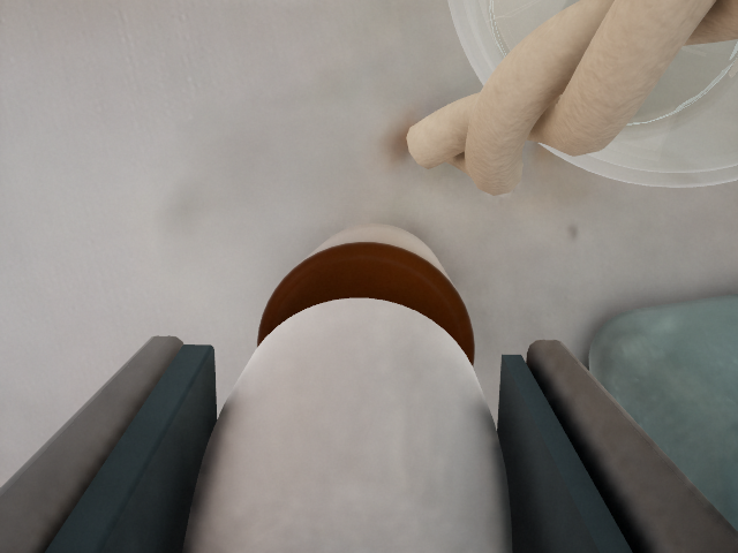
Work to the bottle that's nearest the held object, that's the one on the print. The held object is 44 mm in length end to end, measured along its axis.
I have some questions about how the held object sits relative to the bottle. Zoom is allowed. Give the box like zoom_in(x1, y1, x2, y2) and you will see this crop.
zoom_in(190, 133, 610, 553)
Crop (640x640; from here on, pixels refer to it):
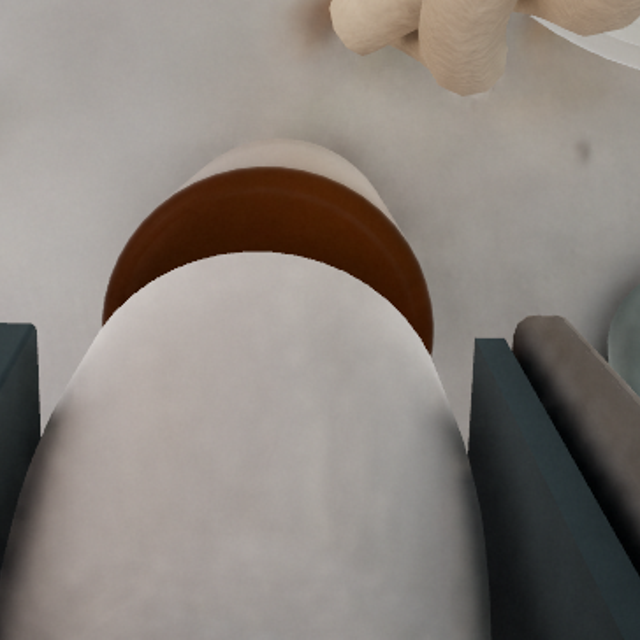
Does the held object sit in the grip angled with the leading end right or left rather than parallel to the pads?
Right
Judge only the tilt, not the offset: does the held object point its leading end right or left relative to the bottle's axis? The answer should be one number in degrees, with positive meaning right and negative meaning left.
0
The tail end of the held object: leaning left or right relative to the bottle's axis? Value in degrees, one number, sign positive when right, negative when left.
0
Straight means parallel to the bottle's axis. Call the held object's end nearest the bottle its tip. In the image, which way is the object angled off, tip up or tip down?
Tip up
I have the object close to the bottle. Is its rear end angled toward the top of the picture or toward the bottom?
Bottom
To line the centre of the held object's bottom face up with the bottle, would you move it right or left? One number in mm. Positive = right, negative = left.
+0.6
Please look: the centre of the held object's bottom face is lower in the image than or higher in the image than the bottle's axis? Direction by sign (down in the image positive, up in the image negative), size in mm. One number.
+3.5
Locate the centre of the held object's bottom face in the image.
[258, 431]
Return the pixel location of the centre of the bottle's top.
[269, 338]
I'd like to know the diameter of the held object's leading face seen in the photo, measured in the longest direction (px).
376 px
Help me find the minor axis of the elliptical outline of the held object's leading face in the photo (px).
349 px
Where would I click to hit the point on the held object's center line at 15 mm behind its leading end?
[250, 521]
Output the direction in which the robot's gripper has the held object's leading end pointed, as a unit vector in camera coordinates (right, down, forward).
[0.02, -0.22, 0.97]
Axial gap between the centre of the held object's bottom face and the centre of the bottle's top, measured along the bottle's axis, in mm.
Unclear from nearly end-on: probably 13 to 25 mm. A look from the side would help.
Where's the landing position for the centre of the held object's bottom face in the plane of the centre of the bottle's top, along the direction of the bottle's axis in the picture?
[263, 375]
